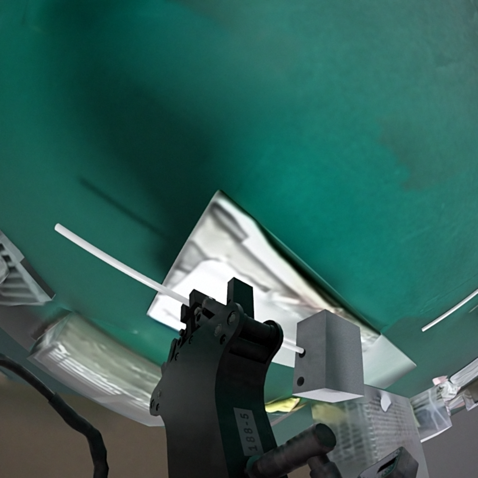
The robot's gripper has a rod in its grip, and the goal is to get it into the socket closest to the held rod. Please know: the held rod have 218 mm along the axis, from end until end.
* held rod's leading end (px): (302, 351)
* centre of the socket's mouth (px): (302, 353)
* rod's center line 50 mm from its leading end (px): (261, 335)
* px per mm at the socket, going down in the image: 1.1
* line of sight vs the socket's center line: 49°
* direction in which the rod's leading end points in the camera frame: [0.79, 0.50, 0.35]
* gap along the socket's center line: 3.2 mm
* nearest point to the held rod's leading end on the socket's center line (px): (299, 352)
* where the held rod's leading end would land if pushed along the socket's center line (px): (304, 351)
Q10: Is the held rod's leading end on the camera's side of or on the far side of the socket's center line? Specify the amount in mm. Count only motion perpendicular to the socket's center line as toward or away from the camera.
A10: camera's side, 2.4 mm
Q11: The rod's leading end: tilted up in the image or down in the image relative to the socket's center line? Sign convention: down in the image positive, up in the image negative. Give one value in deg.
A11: 0
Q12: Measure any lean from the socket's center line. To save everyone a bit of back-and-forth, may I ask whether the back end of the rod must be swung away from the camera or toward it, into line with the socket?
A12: Away
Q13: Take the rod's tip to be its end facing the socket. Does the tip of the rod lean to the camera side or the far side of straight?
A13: It leans to the far side, by 5°.
